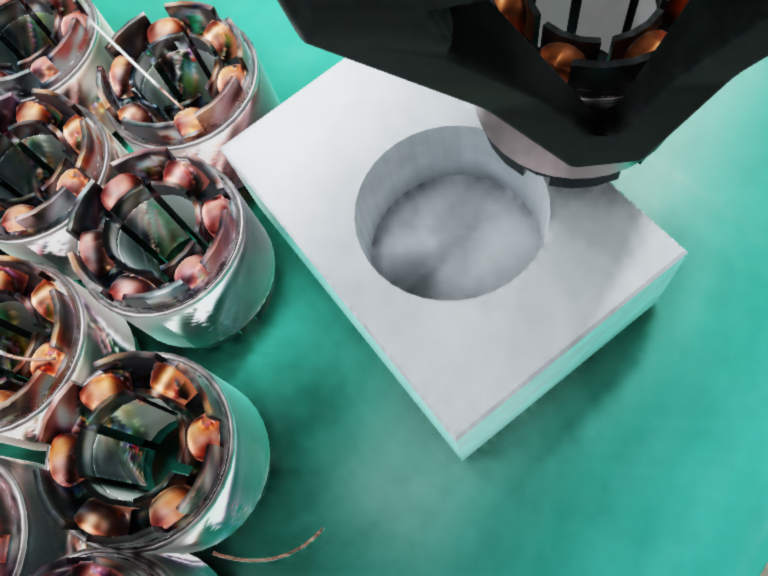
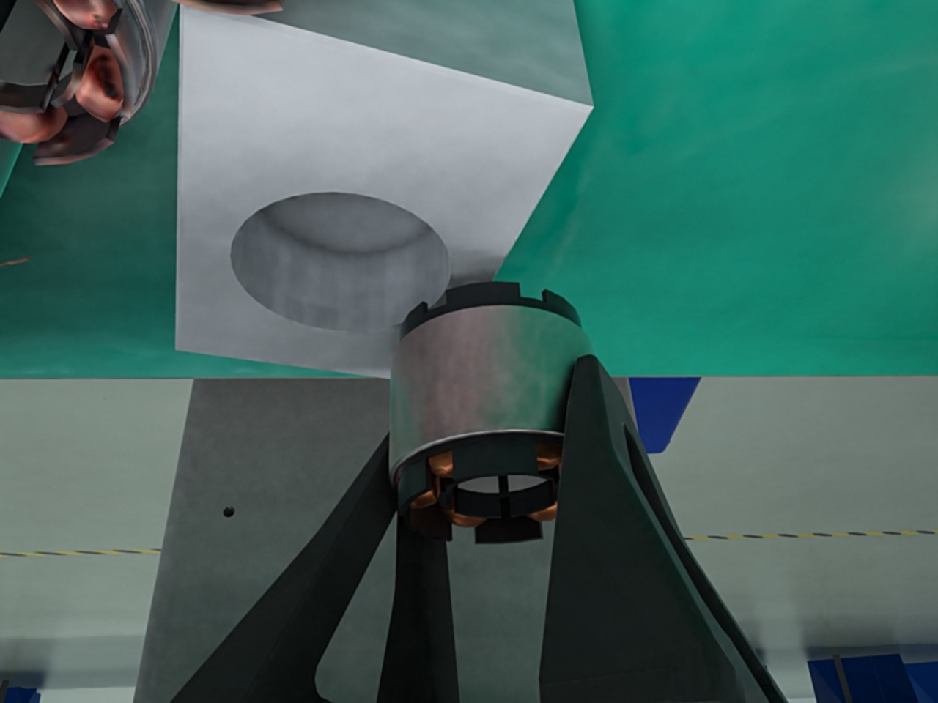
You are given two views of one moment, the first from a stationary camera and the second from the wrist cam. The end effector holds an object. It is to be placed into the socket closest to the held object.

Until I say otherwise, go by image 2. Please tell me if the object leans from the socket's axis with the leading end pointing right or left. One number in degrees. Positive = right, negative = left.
0

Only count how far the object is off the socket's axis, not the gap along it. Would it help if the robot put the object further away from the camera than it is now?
No

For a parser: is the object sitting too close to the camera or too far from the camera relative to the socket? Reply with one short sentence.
It is too far from the camera.

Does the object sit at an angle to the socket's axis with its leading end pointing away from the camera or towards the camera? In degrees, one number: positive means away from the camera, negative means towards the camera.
-1
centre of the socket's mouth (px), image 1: (450, 208)
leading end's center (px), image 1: (571, 109)
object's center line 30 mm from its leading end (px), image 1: (590, 16)
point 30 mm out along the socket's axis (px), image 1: (441, 139)
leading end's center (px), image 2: (490, 336)
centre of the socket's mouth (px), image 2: (343, 269)
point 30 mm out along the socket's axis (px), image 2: (334, 391)
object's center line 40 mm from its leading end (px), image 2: (502, 507)
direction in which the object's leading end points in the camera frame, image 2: [-0.05, -0.85, 0.53]
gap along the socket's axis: 9.3 mm
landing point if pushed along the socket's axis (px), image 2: (488, 303)
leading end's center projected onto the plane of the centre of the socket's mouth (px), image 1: (567, 132)
